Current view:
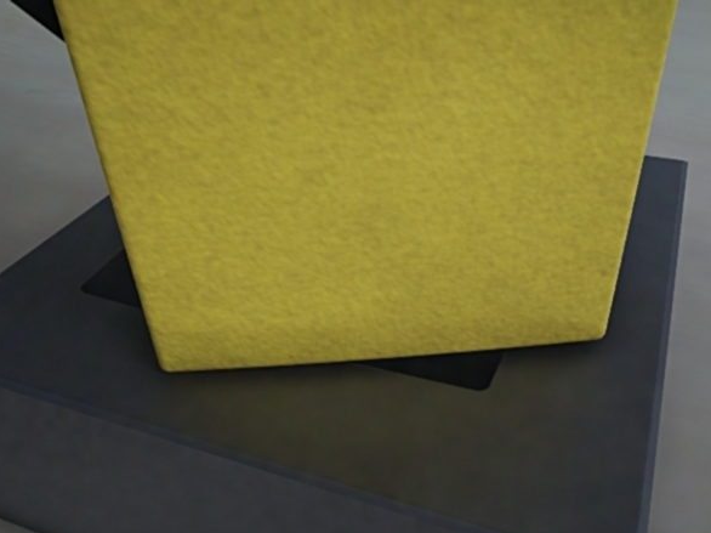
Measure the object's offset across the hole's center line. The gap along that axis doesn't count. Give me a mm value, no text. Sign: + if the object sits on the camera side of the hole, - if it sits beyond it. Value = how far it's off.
6
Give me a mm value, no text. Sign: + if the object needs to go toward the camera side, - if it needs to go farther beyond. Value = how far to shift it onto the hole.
-6
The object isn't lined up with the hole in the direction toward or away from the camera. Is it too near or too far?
Too near
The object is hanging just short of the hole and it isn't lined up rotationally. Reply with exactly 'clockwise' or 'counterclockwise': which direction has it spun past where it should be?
counterclockwise
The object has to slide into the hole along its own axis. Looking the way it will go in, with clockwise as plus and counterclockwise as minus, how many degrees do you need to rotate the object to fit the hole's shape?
+26.4°
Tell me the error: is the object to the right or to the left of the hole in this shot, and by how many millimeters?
To the right, 3 millimeters
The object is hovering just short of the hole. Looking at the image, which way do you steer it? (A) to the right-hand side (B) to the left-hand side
B
